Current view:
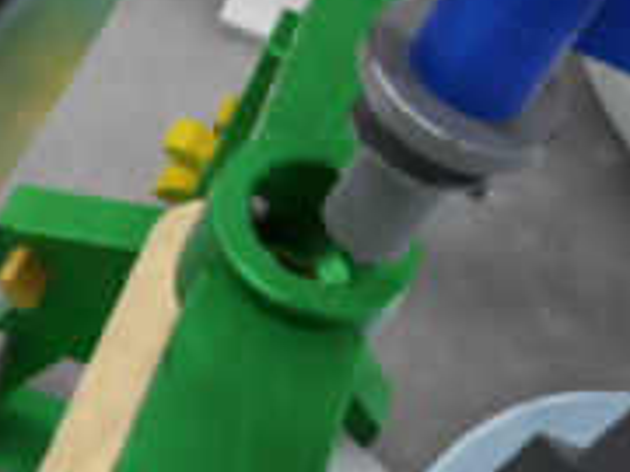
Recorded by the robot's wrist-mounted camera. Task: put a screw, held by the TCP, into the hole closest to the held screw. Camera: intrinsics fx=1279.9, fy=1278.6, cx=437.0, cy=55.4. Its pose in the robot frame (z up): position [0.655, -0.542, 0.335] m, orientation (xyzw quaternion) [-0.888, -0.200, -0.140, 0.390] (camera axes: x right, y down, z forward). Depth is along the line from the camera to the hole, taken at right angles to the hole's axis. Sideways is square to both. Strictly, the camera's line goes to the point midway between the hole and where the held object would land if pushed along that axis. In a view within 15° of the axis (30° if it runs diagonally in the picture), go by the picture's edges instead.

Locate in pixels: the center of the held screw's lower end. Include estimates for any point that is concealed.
(362, 231)

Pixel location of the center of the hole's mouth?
(320, 217)

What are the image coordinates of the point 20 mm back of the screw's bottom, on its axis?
(430, 129)

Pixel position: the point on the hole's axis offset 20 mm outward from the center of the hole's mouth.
(376, 128)

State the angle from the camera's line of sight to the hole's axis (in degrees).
40

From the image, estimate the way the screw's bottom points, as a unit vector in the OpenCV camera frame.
[-0.42, 0.67, 0.61]

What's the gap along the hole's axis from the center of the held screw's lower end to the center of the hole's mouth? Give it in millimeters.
10.8 mm

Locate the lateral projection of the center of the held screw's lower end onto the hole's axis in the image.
(349, 171)

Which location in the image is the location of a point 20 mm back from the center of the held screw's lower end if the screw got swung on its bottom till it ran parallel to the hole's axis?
(426, 136)

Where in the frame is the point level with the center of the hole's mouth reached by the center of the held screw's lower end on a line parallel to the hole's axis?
(332, 276)

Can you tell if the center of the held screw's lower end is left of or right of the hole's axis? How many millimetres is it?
5.6 mm right

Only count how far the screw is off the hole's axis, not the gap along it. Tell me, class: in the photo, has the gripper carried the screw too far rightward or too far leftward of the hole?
It has carried it too far rightward.

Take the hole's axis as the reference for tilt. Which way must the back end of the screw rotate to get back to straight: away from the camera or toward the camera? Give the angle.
Toward the camera, 4°

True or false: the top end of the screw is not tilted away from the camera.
False

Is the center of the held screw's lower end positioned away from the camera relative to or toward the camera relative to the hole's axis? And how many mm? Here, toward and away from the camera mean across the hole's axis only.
7.3 mm toward

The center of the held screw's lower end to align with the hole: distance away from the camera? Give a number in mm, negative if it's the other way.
+7.3

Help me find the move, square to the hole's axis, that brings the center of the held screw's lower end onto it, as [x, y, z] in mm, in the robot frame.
[-4.6, 8.0, 0.0]

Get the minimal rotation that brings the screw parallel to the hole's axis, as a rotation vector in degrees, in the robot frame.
[4, 0, 0]

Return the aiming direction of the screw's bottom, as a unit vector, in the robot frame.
[0.00, -0.07, -1.00]

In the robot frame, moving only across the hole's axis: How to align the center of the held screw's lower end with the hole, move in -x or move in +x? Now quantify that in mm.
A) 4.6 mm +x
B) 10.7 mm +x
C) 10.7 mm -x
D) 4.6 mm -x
D

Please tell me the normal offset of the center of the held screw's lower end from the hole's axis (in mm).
9.2
